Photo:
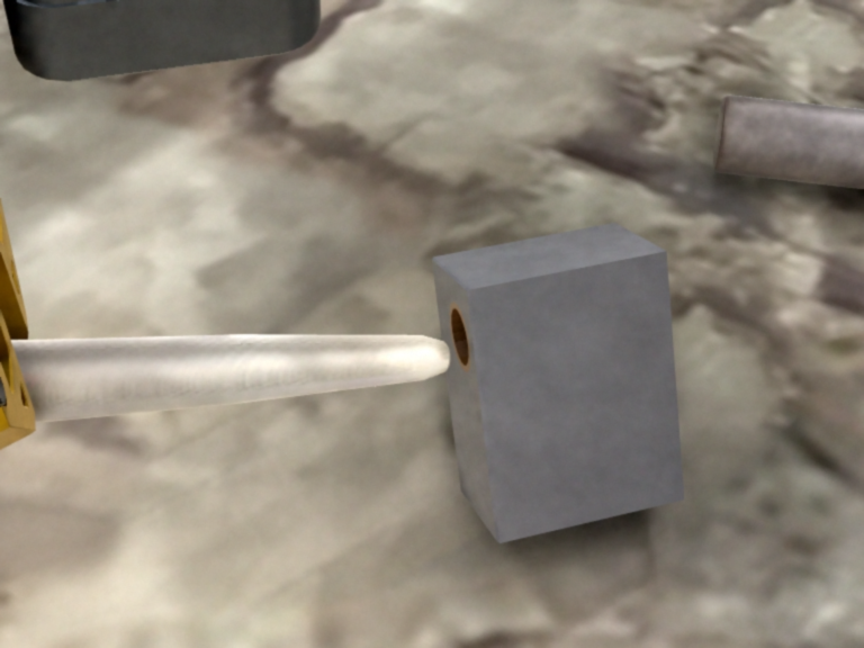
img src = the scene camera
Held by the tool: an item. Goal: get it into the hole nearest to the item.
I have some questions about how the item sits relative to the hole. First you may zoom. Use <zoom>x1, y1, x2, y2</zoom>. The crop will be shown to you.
<zoom>280, 230, 520, 470</zoom>
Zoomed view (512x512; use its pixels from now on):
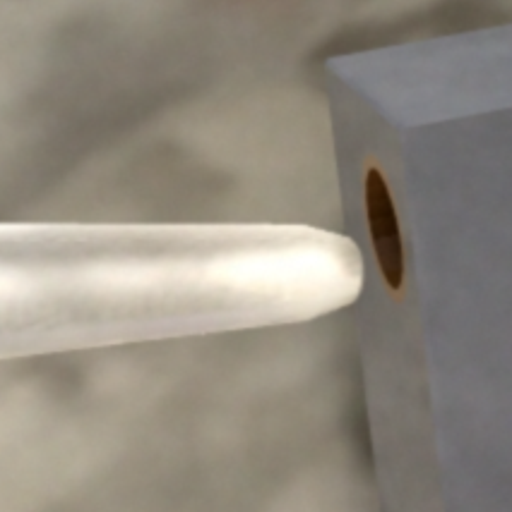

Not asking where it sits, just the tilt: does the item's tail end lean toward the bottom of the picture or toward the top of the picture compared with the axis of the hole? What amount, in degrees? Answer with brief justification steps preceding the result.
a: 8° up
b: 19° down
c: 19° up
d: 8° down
Leading end at (355, 269)
20 mm back along its center line: (153, 280)
If it were straight, that would be at (152, 311)
The difference has a component of 30.2 px toward the top of the picture
At about 10.6 px/mm, that's 30.2 / 10.6 = 2.8 mm
Its tail end leans asin(2.8 / 20) = 8° that way, so its leading end points toward the bottom of the picture
Answer: a

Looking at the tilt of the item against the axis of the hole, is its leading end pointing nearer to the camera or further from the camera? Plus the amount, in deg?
6° further

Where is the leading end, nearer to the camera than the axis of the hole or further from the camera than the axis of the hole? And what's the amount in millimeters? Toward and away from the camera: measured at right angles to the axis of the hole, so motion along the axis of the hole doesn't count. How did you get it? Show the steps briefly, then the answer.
Leading end at (355, 269), hole at (384, 228)
Gap along the axis ≈ 4.8 mm
Pushed straight in, it lands at (403, 259)
Its miss has a component of 13.2 px nearer to the camera
Scale that way ≈ 2.34 px/mm
Offset = 13.2 / 2.34 = 5.6 mm
Answer: 5.6 mm nearer
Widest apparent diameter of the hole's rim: 124 px
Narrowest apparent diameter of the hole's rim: 28 px
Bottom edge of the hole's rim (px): (396, 290)
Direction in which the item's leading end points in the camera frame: [0.95, -0.04, 0.31]
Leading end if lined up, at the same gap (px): (336, 238)
